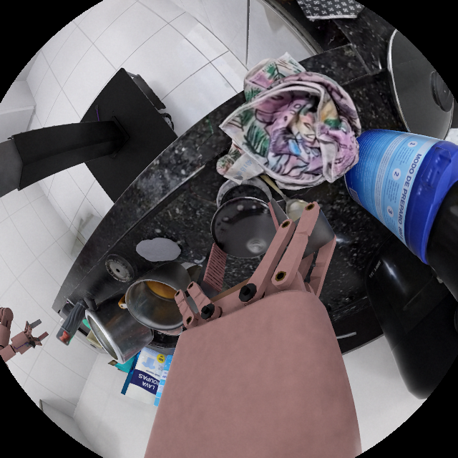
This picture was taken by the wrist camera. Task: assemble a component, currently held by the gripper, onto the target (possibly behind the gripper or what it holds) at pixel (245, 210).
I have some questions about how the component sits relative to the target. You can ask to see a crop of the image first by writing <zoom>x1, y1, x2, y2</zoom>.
<zoom>170, 150, 310, 290</zoom>
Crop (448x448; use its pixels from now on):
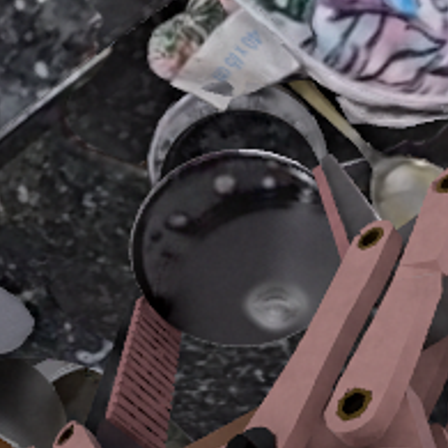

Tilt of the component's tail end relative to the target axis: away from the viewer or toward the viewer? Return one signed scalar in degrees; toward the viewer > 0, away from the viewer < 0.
0.6

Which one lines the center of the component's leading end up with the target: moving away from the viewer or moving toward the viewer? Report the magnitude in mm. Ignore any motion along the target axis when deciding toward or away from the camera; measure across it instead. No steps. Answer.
away, 6.3 mm

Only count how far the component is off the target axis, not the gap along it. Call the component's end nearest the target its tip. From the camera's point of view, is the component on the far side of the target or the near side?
The near side
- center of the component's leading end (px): (240, 253)
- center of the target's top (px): (240, 191)
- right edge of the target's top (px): (323, 192)
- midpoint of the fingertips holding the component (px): (242, 244)
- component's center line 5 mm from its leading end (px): (241, 261)
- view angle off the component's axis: 29.3°
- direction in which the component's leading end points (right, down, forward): [0.06, -0.49, 0.87]
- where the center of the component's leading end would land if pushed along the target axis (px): (240, 177)
